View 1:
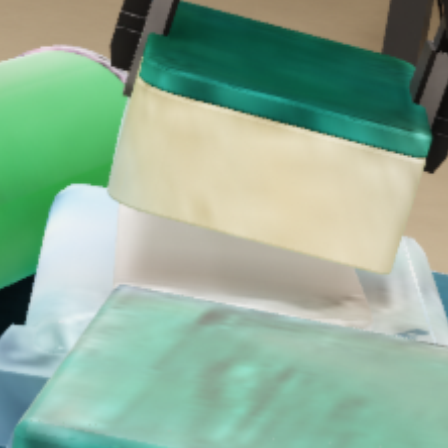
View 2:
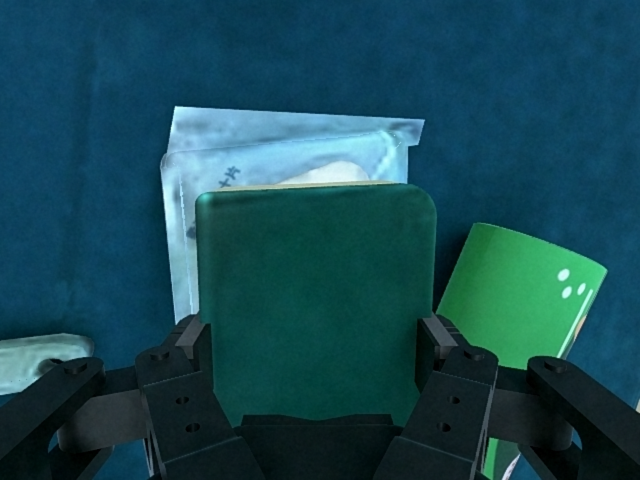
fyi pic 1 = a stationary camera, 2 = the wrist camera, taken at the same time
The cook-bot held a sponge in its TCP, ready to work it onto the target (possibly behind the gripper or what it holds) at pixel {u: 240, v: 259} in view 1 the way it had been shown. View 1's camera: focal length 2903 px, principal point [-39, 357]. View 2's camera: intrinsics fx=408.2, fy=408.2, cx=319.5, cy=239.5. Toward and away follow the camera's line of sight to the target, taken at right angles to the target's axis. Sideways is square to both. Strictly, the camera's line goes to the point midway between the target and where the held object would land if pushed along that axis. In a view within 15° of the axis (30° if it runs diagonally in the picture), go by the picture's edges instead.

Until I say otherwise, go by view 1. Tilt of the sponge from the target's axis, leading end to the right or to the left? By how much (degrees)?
7 deg left

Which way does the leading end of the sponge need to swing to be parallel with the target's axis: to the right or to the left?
Right

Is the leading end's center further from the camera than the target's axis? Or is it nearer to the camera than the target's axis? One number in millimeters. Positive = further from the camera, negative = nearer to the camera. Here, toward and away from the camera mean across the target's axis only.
0.3

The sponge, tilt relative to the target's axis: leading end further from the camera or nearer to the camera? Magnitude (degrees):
1 deg nearer

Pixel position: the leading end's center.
[249, 193]

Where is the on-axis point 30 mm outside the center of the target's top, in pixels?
[257, 151]

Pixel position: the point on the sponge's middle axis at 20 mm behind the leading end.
[270, 122]

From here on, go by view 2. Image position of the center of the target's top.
[304, 298]

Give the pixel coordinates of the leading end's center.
[311, 312]

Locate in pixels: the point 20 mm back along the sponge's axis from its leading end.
[314, 331]

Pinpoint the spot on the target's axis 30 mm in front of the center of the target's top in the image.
[316, 321]

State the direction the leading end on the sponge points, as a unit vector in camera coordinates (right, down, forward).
[-0.07, -0.17, 0.98]

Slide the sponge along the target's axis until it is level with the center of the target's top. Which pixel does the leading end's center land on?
[304, 299]

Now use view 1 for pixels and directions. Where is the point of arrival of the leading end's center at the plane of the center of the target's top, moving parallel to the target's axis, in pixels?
[239, 258]
